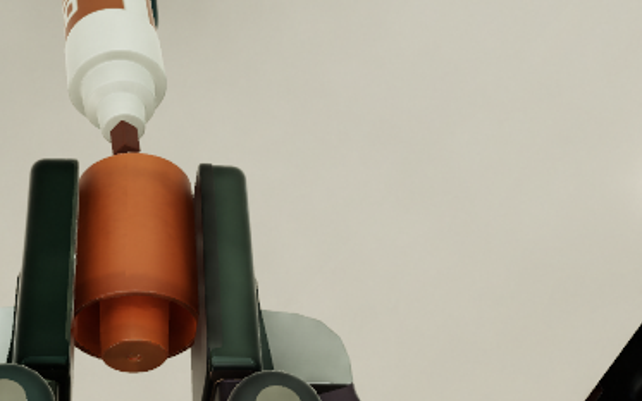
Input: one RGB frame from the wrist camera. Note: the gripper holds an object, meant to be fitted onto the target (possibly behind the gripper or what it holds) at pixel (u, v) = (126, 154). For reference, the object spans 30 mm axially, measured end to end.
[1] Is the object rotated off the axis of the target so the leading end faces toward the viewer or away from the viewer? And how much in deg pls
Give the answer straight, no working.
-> 4° toward
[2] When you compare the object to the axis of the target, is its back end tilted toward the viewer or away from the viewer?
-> Away
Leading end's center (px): [134, 190]
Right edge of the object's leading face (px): [192, 186]
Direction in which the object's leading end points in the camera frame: [-0.05, -0.79, 0.61]
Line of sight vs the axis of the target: 44°
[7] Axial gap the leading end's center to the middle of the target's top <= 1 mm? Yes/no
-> No
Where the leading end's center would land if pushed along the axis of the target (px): [127, 139]
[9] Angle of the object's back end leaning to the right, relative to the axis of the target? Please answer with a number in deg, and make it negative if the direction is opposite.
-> -6
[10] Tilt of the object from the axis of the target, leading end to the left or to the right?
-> Right
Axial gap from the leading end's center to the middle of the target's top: 11.7 mm
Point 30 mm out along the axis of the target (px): [145, 294]
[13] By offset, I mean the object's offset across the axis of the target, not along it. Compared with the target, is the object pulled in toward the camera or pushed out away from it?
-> Pulled in
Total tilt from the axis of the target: 7°
